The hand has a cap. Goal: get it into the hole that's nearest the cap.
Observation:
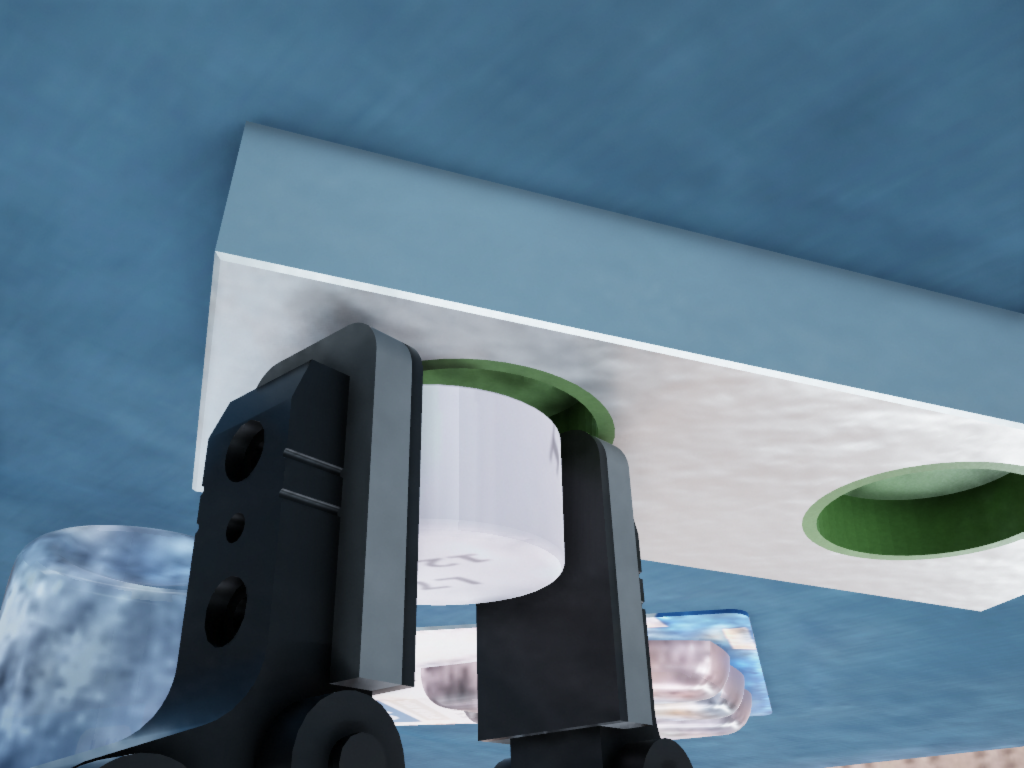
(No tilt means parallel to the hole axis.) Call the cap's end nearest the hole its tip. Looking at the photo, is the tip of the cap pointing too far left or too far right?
It's pointing too far left.
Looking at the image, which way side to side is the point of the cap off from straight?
Left
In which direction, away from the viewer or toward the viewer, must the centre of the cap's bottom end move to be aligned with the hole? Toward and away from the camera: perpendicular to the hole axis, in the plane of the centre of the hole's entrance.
Away
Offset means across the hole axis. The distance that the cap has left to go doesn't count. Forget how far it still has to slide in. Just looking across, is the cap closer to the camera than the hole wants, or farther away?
closer
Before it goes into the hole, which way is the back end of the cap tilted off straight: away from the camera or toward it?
The back end is tilted 3° away from the camera.
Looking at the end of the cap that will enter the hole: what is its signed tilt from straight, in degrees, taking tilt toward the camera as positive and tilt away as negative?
3°
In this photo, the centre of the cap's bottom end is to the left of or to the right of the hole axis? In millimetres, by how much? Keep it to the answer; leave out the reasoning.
5.0 mm left
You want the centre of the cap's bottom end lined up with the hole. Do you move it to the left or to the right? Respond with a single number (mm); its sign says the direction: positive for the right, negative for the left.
5.0
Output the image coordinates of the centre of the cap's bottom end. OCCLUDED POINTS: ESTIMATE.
x=433, y=440
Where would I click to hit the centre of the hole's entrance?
x=472, y=433
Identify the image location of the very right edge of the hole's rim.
x=596, y=442
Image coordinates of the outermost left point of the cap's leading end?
x=305, y=436
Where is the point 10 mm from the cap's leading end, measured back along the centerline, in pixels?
x=431, y=515
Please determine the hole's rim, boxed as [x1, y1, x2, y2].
[345, 368, 598, 486]
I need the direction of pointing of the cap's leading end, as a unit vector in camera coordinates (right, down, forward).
[0.00, -0.89, 0.46]
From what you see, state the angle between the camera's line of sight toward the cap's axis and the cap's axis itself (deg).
66
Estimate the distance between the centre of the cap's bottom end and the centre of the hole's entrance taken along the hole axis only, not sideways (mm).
6.0
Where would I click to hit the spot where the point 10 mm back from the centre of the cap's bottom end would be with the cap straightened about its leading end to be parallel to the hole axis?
x=427, y=513
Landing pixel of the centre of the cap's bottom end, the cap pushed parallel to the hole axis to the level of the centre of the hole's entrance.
x=437, y=399
